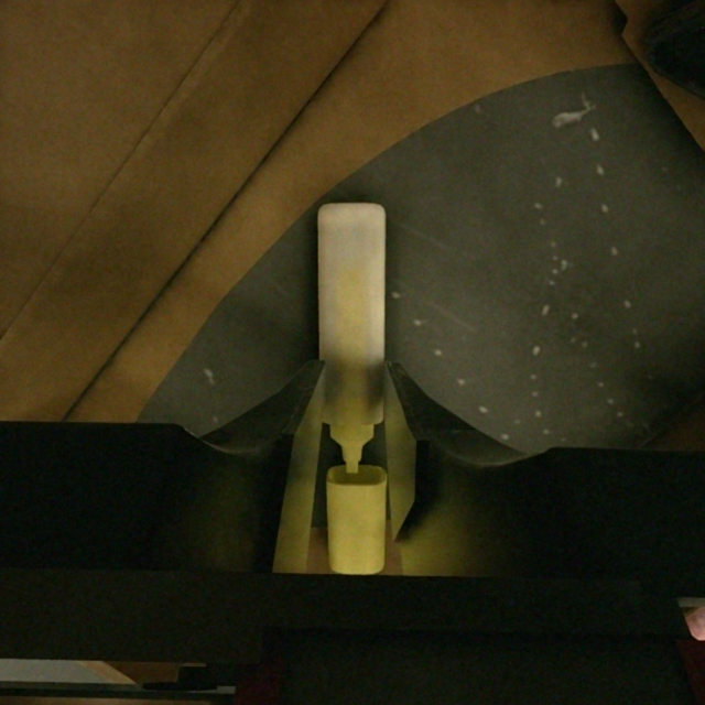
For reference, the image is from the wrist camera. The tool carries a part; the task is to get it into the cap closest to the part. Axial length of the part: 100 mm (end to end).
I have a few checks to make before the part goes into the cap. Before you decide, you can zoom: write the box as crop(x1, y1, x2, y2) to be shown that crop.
crop(270, 370, 410, 510)
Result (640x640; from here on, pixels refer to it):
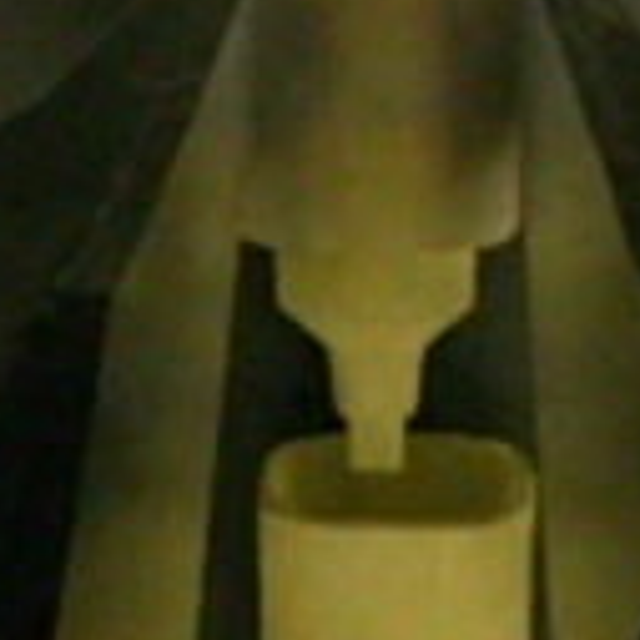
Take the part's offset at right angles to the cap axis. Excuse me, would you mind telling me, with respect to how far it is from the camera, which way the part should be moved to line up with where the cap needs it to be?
Farther from the camera
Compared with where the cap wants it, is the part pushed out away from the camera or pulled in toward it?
Pulled in
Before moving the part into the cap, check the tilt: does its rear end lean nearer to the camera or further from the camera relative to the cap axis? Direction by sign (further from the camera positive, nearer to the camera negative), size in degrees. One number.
2
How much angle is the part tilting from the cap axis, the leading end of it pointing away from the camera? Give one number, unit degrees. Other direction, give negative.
-2
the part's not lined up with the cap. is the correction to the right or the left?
to the right
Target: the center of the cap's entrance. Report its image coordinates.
(395, 478)
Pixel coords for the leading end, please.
(375, 466)
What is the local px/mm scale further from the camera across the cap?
6.1
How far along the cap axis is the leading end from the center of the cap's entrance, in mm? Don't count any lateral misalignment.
2.2 mm
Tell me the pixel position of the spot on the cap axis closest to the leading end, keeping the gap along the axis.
(395, 456)
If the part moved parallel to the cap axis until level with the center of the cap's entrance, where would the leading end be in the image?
(375, 489)
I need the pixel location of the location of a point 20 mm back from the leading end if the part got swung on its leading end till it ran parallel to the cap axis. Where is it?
(374, 251)
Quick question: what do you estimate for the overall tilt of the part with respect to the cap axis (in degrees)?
2
